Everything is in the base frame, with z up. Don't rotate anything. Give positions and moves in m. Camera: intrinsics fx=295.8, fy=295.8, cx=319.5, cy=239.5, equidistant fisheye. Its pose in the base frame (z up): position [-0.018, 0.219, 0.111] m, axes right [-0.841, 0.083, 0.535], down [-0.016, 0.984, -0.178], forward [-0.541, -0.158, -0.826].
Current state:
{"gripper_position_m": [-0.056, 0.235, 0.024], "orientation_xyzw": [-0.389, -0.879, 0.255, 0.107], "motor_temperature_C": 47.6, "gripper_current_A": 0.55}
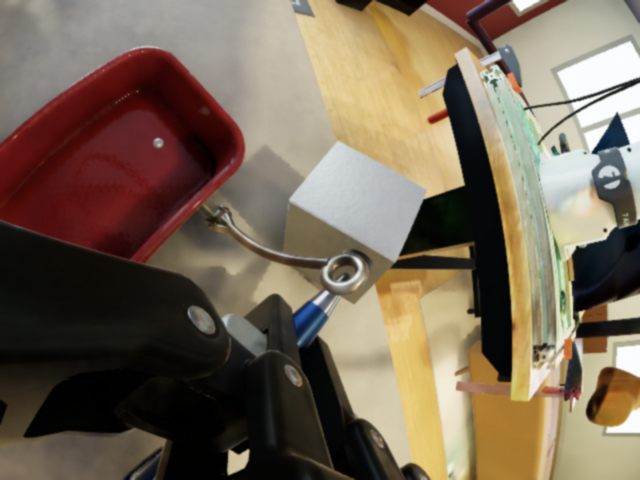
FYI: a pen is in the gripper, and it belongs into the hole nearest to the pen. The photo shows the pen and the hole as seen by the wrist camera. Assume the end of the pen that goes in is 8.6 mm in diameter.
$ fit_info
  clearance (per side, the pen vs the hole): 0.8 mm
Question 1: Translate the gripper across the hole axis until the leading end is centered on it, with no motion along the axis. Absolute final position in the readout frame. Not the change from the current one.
[-0.053, 0.233, 0.031]
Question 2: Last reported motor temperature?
47.6 C
